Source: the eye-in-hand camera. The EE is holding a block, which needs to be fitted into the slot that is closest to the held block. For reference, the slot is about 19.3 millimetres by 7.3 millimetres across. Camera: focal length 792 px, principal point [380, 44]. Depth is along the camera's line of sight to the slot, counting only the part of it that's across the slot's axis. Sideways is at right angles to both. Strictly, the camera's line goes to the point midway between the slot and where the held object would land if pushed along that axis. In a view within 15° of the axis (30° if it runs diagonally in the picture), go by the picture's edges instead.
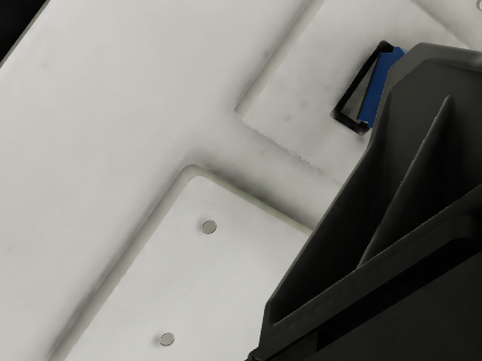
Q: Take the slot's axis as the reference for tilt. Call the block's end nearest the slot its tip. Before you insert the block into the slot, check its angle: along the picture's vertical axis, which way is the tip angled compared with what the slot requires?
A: Down
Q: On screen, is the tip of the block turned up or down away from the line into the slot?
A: down
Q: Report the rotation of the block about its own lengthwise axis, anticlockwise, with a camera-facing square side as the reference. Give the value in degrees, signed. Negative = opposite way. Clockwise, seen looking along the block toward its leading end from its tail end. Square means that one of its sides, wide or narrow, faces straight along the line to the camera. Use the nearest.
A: -12
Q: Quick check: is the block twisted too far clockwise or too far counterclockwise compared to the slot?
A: counterclockwise
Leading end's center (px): [378, 89]
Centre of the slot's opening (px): [371, 87]
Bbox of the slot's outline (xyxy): [340, 50, 401, 125]
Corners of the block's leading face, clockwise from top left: [379, 52], [399, 60], [377, 127], [356, 119]
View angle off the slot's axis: 29 degrees
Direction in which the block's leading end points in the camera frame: [-0.44, -0.01, 0.90]
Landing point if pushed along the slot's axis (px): [370, 85]
